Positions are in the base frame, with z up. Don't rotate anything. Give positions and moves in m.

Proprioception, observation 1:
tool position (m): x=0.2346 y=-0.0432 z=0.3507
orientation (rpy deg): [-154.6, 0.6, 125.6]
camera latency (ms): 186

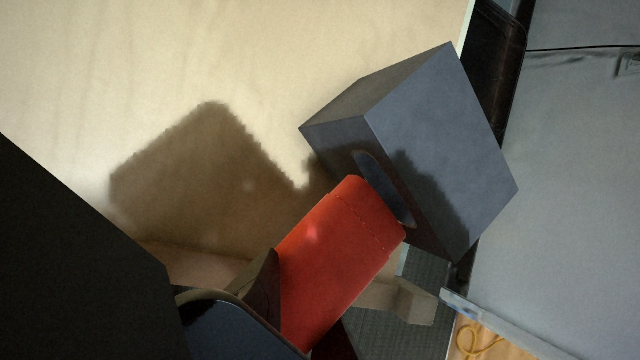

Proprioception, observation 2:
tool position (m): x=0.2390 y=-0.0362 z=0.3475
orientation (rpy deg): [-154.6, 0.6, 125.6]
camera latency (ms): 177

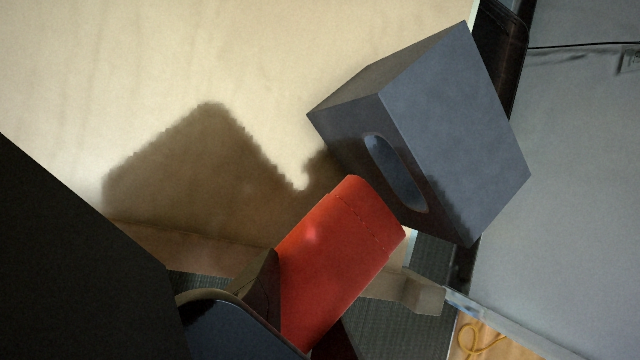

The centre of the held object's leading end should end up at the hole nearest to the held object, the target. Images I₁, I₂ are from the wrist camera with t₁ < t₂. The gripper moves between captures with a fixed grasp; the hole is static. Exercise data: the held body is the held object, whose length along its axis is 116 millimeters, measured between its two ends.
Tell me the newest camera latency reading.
177 ms

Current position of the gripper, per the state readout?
x=0.2390 y=-0.0362 z=0.3475

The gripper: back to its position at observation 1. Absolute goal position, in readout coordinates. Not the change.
x=0.2346 y=-0.0432 z=0.3507
